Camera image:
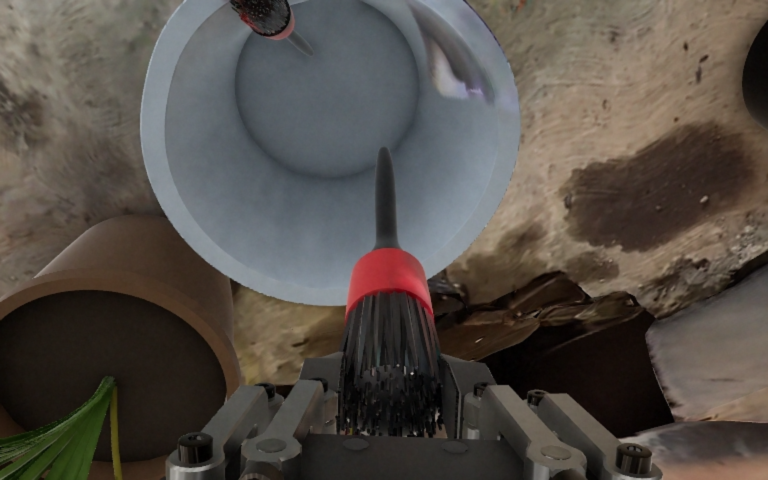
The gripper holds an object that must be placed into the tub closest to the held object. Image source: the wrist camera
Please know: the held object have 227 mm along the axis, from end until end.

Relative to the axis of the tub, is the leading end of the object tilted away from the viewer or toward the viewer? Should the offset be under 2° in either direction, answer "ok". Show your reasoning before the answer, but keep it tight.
Leading end at [383, 149]
50 mm back along its center line: [385, 184]
If it were straight, that would be at [393, 180]
The difference has a component of 2.2 px away from the viewer
At about 1.76 px/mm, that's 2.2 / 1.76 = 1.2 mm
Its tail end leans asin(1.2 / 50) = 1° that way, so its leading end points toward the viewer
=> ok

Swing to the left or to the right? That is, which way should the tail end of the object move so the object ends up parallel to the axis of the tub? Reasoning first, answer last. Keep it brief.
Leading end at [383, 149]
50 mm back along its center line: [385, 184]
If it were straight, that would be at [393, 180]
The difference has a component of 9.4 px to the left
At about 1.9 px/mm, that's 9.4 / 1.9 = 4.9 mm
Its tail end leans asin(4.9 / 50) = 6° that way, so its leading end points to the right
=> right

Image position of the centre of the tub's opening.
[336, 144]

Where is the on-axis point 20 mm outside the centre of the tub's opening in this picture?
[337, 155]

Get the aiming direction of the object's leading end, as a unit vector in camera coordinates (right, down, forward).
[-0.01, -0.49, 0.87]

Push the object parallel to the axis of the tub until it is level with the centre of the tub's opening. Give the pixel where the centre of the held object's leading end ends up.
[380, 140]
